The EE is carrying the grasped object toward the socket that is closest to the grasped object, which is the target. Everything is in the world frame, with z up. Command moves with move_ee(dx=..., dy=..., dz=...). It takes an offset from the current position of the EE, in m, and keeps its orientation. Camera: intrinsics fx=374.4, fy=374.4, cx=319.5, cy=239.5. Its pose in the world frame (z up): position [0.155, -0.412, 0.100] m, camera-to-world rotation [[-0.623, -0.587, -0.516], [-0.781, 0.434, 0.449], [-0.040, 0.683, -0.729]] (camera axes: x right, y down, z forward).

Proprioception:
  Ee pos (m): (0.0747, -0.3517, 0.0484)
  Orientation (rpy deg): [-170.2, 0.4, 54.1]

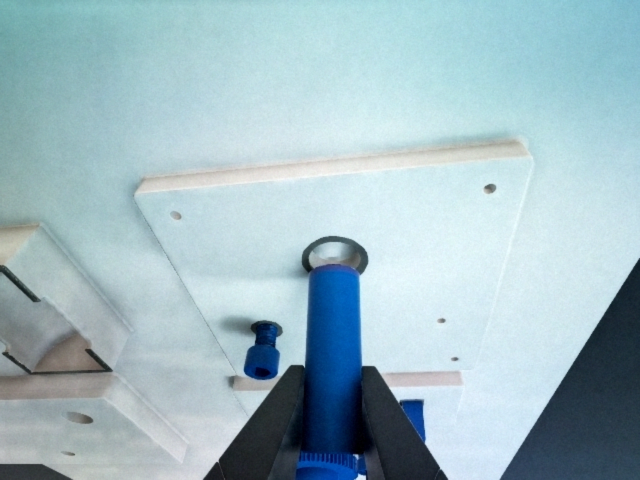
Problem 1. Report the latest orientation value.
[-170.2, 0.4, 54.1]
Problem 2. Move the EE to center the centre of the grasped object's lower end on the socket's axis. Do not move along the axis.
move_ee(dx=-0.0002, dy=0.0001, dz=0.0000)
